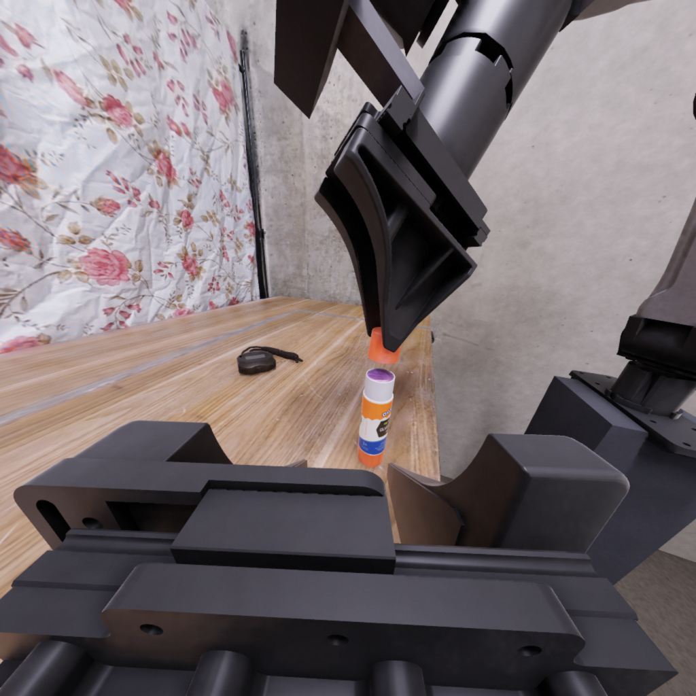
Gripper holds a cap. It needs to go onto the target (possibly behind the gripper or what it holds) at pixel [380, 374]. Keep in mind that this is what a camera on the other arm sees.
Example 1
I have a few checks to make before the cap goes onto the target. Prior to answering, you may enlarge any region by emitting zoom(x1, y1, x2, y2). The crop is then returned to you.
zoom(320, 320, 420, 420)
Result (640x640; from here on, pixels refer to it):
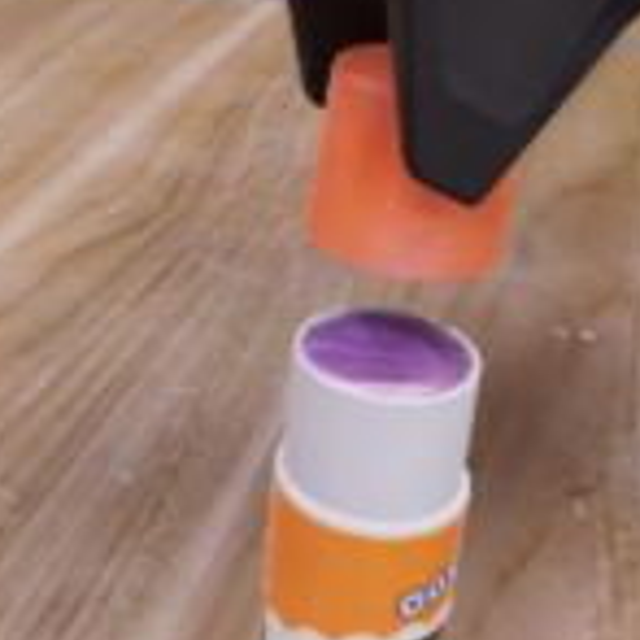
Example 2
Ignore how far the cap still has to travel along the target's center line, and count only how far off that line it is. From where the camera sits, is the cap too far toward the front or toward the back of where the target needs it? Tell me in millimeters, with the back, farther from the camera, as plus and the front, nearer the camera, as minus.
+13.9 mm
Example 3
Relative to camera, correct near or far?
Near
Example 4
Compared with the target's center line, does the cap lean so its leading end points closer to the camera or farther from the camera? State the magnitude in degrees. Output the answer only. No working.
3° closer
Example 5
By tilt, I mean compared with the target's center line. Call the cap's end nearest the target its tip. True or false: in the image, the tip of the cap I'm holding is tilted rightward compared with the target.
False
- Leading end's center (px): [400, 239]
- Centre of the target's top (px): [386, 350]
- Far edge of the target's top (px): [392, 306]
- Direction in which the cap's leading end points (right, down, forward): [-0.12, 0.93, 0.35]
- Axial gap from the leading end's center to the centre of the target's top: 9.8 mm
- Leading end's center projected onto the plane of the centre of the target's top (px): [392, 301]
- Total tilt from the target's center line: 5°
